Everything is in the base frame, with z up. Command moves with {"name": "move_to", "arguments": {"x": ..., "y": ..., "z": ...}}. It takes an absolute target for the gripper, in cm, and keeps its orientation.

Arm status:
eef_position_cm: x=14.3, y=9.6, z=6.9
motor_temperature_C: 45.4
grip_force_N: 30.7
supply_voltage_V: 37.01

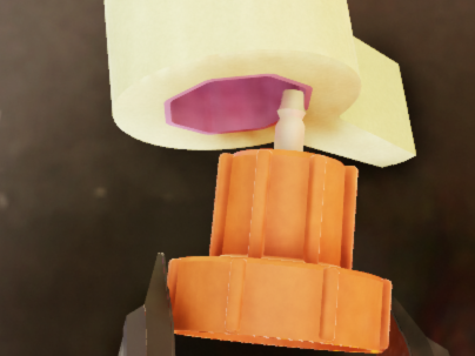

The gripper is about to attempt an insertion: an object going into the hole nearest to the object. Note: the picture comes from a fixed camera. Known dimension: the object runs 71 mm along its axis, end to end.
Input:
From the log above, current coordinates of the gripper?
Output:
x=14.3, y=9.6, z=6.9

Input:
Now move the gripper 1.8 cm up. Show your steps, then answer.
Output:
Now at x=14.3, y=9.6, z=6.9
Move by x=0.0, y=0.0, z=1.8
x: 14.3 + 0.0 = 14.3
y: 9.6 + 0.0 = 9.6
z: 6.9 + 1.8 = 8.7
Answer: {"name": "move_to", "arguments": {"x": 14.3, "y": 9.6, "z": 8.7}}
